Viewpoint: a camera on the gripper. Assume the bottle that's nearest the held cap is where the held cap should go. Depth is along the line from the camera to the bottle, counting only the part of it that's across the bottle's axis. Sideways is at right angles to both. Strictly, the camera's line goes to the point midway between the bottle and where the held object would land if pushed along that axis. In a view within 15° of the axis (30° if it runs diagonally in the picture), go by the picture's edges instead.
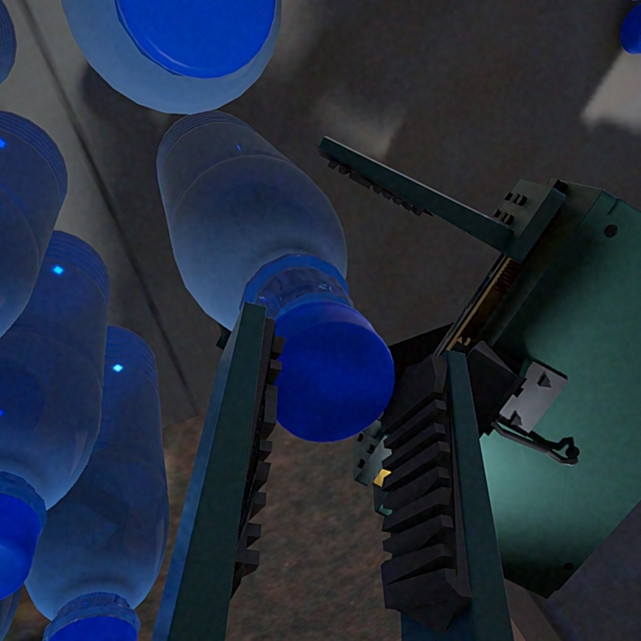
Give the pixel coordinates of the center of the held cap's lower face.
(318, 360)
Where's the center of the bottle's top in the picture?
(313, 335)
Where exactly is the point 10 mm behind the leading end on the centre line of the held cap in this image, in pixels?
(329, 379)
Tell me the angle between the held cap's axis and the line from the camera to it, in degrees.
29°
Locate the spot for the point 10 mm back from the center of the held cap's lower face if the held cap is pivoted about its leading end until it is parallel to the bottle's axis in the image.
(332, 384)
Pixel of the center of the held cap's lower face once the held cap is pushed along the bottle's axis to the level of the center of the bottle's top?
(303, 333)
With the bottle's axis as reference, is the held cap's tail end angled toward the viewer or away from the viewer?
toward
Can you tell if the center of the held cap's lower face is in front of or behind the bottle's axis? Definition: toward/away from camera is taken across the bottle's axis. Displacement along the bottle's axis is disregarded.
in front
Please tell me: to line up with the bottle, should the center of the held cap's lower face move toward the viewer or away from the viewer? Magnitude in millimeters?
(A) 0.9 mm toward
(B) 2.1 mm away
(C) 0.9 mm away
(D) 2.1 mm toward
B
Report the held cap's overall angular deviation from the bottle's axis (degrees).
8°
